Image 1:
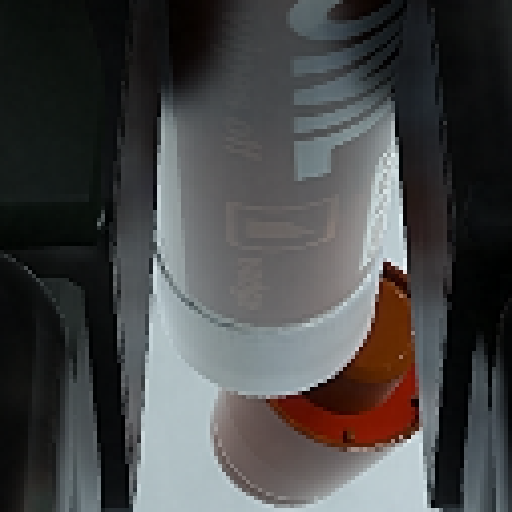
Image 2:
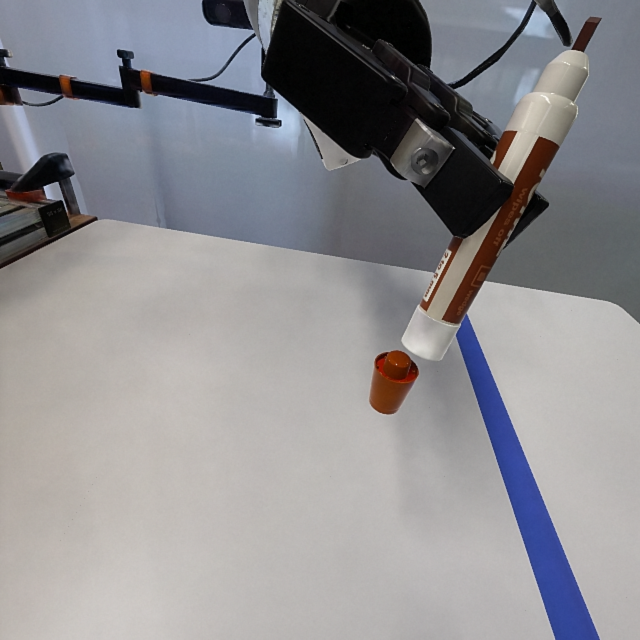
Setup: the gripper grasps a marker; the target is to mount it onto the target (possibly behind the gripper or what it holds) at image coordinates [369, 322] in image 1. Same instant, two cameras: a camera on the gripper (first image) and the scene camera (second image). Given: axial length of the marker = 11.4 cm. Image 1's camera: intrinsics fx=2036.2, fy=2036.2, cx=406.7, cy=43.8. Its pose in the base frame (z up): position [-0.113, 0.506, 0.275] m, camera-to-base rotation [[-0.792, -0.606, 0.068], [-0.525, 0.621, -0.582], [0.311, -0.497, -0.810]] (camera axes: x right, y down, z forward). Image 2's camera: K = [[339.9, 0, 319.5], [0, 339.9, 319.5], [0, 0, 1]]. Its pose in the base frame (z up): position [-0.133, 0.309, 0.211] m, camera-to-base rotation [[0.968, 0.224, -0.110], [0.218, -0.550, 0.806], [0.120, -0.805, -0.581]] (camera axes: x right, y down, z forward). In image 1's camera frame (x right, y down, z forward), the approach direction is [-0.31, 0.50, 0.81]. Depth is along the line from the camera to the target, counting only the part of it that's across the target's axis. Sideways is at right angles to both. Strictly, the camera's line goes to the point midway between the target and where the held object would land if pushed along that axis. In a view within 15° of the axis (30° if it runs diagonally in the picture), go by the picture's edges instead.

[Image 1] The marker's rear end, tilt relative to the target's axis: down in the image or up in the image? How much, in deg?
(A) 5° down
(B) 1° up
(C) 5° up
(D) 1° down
A

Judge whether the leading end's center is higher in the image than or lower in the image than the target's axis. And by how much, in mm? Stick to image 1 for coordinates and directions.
higher, 0.1 mm

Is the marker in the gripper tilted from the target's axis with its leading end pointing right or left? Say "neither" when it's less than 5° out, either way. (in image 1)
right

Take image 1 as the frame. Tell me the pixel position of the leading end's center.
[267, 293]

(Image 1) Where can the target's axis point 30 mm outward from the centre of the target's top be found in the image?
[489, 165]

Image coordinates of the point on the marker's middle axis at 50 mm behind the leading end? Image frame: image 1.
[277, 19]

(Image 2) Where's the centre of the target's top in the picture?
[399, 356]

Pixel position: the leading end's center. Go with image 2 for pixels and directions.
[421, 348]

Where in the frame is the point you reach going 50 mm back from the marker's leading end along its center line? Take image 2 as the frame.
[481, 233]

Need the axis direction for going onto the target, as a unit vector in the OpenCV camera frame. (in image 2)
[-0.12, 0.80, 0.58]

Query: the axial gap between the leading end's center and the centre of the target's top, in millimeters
2.7 mm

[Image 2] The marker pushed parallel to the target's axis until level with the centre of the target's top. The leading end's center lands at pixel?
[419, 353]

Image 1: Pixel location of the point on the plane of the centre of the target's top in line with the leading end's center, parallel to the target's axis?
[258, 306]

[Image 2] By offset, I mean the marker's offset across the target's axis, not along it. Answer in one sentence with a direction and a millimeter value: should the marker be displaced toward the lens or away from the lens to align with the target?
It should be displaced 6.8 mm toward the lens.

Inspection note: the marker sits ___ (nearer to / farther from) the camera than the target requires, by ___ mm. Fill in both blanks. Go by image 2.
Farther from, 6.8 mm
